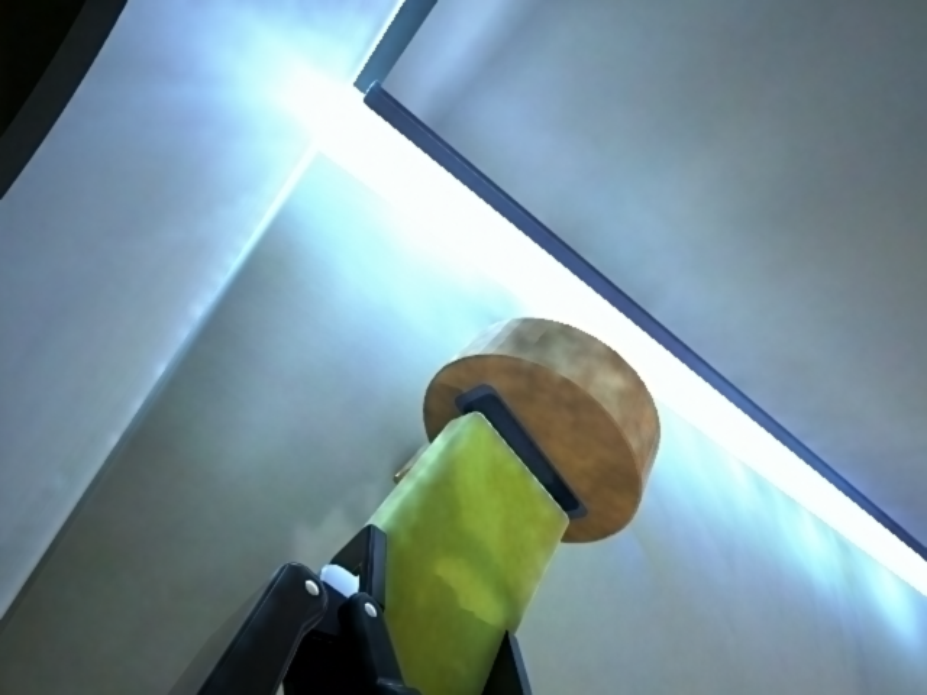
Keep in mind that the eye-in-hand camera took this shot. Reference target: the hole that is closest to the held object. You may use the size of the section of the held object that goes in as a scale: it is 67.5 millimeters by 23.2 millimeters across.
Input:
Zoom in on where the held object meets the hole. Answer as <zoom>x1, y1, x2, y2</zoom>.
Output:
<zoom>290, 285, 700, 695</zoom>
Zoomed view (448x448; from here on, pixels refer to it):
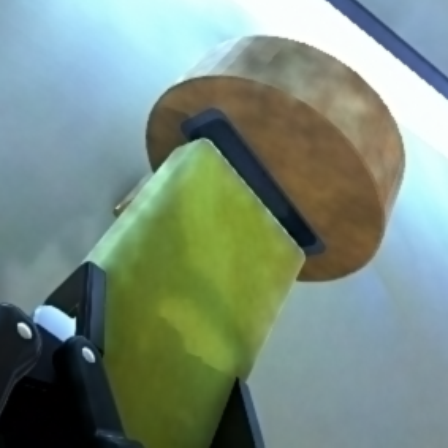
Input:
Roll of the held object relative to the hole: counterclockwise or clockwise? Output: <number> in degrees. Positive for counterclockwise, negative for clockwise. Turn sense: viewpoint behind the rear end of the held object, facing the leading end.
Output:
0.0
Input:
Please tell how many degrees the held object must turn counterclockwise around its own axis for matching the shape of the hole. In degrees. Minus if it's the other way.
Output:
0.0
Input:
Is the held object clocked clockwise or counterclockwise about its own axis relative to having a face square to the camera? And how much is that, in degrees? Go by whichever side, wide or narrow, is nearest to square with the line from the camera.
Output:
Clockwise, 27.2°
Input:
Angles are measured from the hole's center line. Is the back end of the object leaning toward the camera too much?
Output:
No
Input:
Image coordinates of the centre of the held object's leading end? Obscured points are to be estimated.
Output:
(242, 199)
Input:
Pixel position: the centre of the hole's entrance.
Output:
(251, 187)
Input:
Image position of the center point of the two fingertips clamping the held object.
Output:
(147, 333)
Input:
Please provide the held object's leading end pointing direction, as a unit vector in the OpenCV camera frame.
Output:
[0.52, -0.55, 0.65]
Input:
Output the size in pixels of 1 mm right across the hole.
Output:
2.4
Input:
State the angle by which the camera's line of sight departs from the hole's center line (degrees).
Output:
50.2°
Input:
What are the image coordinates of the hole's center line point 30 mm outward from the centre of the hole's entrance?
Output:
(218, 238)
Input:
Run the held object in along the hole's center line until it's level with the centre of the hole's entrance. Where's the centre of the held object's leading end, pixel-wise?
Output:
(250, 186)
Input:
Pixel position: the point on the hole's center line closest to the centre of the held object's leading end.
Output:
(243, 199)
